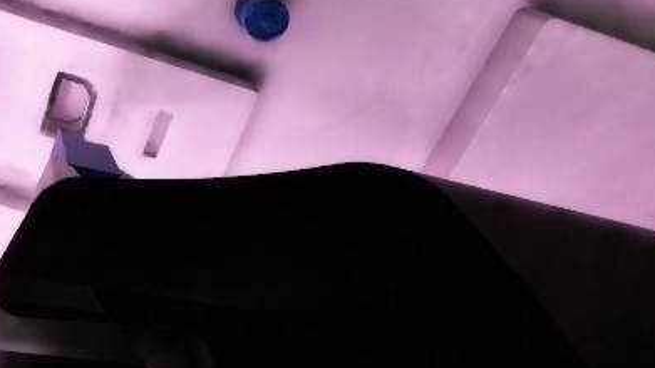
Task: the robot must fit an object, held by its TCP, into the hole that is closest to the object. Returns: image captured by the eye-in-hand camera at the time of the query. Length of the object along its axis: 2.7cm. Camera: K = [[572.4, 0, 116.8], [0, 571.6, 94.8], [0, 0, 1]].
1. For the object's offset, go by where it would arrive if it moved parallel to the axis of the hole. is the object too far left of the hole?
no
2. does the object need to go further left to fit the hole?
yes
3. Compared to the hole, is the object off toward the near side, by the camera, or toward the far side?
Toward the near side, 1.2 mm.
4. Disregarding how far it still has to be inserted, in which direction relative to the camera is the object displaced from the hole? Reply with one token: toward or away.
toward
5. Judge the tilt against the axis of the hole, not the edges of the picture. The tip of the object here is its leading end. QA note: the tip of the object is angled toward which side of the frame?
Left
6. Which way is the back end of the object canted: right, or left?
It's canted right.
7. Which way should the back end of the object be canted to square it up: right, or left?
It should be canted left.
